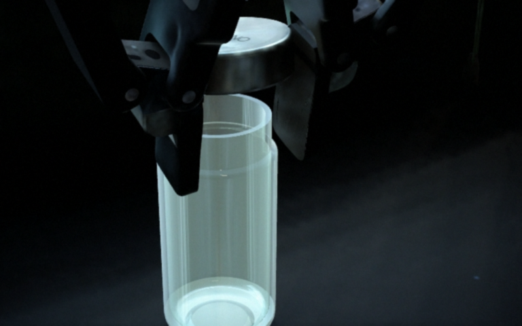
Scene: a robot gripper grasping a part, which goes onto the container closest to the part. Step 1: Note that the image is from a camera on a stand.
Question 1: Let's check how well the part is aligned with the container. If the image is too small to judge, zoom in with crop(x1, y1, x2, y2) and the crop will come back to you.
crop(100, 0, 350, 250)
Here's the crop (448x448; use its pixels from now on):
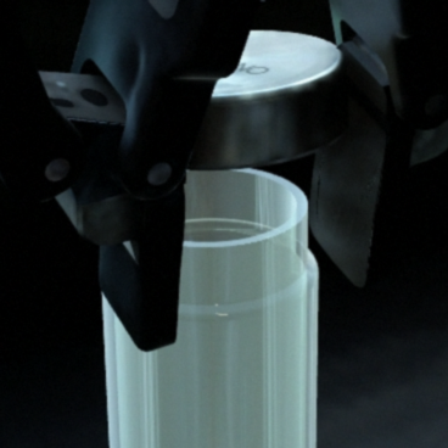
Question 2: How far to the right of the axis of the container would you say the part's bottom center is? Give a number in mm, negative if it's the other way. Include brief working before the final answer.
Bottom at (231, 131), container at (208, 203)
Gap along the axis ≈ 16.9 mm
Pushed straight on, it lands at (231, 213)
Its miss has a component of 22.8 px to the right
Scale that way ≈ 5.21 px/mm
Offset = 22.8 / 5.21 = 4.4 mm
Answer: 4.4
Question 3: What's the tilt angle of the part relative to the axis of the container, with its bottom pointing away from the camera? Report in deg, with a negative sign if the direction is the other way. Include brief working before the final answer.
If it were straight, the part would be seen about 68° from end-on
It's seen about 72° from end-on
Its upper end leans 72 - 68 = 4° further from the camera, so its bottom points nearer to the camera
Answer: -4
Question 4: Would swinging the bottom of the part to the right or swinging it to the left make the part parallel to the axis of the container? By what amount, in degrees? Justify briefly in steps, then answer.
Bottom at (231, 131)
10 mm back along its center line: (227, 79)
If it were straight, that would be at (231, 80)
The difference has a component of 4.2 px to the left
At about 5.43 px/mm, that's 4.2 / 5.43 = 0.8 mm
Its upper end leans asin(0.8 / 10) = 5° that way, so its bottom points to the right
Answer: Left, 5°
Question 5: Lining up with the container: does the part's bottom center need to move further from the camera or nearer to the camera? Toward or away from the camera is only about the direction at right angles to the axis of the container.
Further
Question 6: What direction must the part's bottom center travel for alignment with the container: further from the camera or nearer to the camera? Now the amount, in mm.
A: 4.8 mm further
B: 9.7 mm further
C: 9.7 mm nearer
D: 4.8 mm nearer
A
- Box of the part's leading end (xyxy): [114, 96, 349, 171]
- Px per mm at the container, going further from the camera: 2.2
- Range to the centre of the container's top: 34.6 cm
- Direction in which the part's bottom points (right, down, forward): [0.06, 0.92, 0.40]
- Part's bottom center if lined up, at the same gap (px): (208, 121)
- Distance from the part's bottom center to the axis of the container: 6.5 mm
